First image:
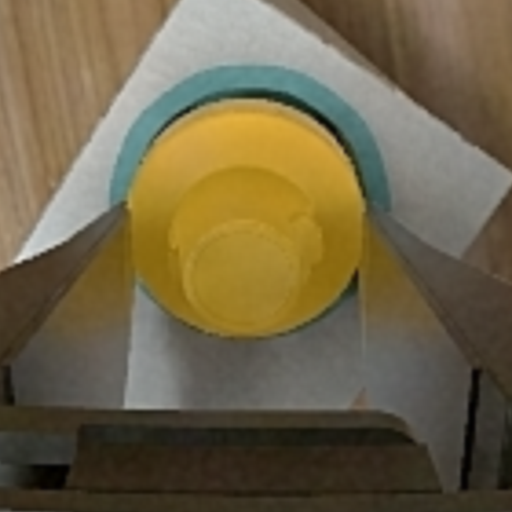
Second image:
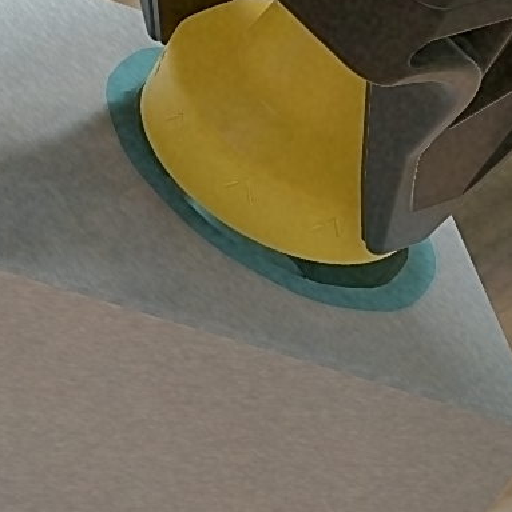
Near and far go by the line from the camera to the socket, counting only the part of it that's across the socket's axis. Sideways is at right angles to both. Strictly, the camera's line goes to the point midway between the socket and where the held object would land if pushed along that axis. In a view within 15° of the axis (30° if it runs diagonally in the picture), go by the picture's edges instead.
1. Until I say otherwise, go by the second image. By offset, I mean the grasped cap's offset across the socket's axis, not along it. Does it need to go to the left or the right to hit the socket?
right
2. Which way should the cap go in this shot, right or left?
It should go right.
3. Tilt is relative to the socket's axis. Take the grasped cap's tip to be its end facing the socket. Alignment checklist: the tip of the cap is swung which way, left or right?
right
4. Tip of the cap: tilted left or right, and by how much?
Right by 4°
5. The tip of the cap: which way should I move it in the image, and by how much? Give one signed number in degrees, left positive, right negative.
4°
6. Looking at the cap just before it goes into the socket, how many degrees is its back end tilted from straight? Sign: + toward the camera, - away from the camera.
+7°
